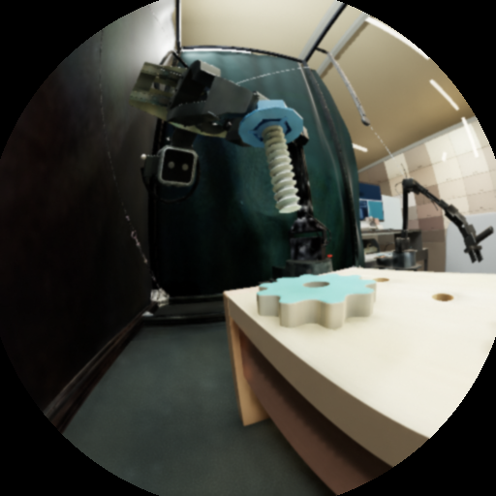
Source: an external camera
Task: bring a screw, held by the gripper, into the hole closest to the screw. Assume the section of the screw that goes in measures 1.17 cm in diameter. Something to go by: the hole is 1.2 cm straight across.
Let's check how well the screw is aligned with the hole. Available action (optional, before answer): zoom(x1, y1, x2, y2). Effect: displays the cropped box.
zoom(160, 110, 380, 330)
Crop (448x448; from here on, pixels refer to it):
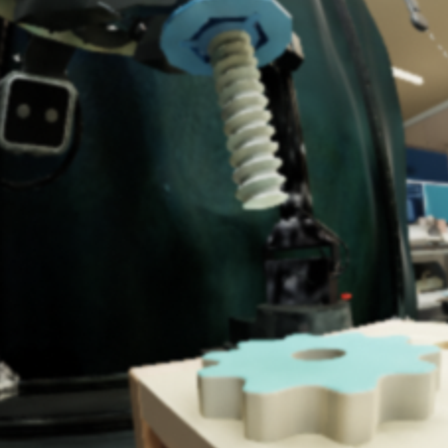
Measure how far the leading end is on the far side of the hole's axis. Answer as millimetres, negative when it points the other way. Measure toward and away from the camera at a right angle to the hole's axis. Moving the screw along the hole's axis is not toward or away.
+2
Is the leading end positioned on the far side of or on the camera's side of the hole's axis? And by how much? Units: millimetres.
Far side, 2 mm
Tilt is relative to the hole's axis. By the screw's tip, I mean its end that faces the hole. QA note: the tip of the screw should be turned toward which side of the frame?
Left
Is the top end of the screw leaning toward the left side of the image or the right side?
Left side
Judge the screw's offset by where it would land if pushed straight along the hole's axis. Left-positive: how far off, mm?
9 mm
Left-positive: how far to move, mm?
-9 mm
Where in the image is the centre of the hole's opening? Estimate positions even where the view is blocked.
(318, 353)
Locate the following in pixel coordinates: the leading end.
(266, 204)
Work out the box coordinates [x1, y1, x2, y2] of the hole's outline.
[291, 347, 346, 360]
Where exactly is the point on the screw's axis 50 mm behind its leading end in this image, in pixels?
(227, 29)
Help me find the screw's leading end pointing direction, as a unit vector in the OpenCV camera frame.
[0.13, 0.99, -0.05]
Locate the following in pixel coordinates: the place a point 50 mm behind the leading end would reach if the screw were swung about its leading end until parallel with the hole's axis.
(238, 22)
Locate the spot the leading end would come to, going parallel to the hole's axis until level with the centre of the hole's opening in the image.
(277, 353)
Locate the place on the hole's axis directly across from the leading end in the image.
(307, 198)
